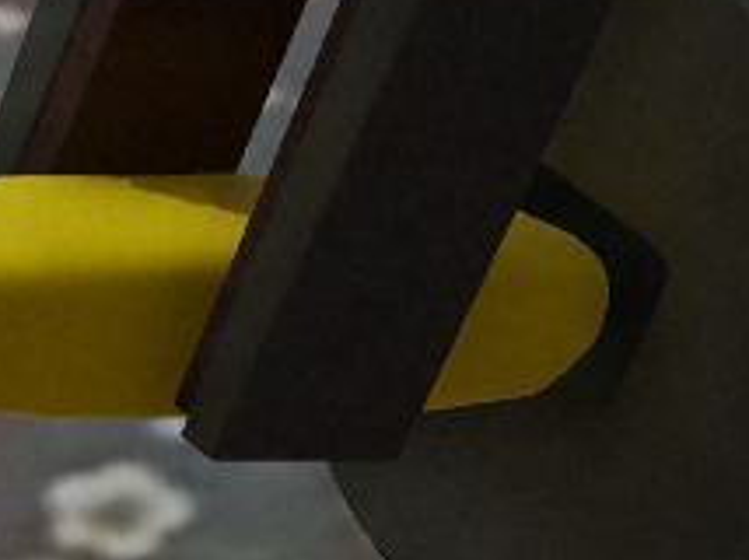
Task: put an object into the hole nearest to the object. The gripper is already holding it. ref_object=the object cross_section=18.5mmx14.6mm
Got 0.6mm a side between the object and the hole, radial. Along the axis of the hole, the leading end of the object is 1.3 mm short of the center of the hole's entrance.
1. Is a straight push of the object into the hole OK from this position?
No. Twist the object 10° clockwise, as seen from its tail end. Then push it straight in.

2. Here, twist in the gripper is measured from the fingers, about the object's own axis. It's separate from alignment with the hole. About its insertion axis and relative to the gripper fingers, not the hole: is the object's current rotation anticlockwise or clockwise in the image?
anticlockwise

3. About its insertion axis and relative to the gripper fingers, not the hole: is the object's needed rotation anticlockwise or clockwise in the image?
clockwise

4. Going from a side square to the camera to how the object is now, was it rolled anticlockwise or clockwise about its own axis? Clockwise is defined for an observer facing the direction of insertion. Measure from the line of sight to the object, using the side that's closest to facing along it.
clockwise
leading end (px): (545, 289)
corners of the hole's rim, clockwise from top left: (511, 138), (677, 262), (598, 436), (436, 308)
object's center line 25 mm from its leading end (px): (332, 292)
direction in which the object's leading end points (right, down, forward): [0.66, 0.02, 0.75]
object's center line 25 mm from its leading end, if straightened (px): (332, 289)
